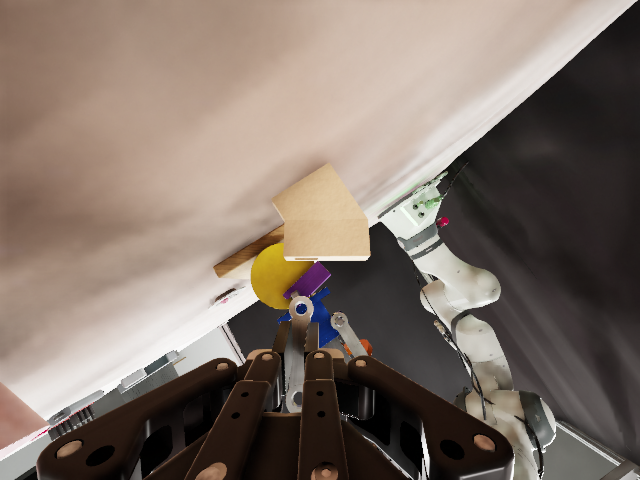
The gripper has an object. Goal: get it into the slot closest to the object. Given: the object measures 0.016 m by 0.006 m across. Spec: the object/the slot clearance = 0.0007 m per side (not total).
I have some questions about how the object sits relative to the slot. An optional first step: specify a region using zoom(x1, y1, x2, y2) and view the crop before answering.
zoom(200, 190, 370, 360)
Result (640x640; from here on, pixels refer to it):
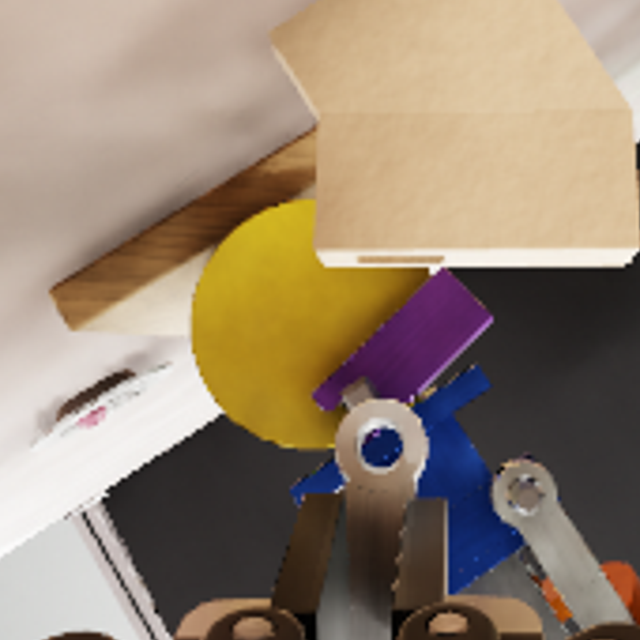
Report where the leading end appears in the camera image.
x=382, y=400
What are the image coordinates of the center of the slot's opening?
x=399, y=259
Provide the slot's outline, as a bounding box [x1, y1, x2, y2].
[352, 254, 445, 263]
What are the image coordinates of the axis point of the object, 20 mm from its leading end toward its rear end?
x=380, y=519
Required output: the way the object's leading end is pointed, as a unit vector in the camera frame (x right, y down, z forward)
[0.00, -0.93, 0.35]
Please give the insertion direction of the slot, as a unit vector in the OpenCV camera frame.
[0.00, -0.96, 0.28]
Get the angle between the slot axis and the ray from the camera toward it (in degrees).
78°
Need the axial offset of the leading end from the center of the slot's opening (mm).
26.7 mm
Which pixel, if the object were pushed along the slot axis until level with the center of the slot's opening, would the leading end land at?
x=385, y=254
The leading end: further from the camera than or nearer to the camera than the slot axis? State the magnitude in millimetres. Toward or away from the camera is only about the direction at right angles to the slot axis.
Unclear from this view: probably between 13.0 mm nearer and 1.0 mm further. A closer look or another angle would help.
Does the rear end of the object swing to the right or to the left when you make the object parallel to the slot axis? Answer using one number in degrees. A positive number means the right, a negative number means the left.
0
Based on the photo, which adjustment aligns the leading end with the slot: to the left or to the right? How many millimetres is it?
right, 2.8 mm
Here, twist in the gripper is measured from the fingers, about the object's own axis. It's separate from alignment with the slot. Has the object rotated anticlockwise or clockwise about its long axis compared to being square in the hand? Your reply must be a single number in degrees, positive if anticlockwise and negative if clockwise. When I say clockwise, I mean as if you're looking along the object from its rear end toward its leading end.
0
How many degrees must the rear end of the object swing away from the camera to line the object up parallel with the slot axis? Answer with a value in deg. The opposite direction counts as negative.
4
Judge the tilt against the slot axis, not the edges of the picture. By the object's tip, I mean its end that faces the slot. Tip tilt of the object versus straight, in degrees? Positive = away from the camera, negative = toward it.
+4°
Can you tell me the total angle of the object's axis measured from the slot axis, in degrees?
4°
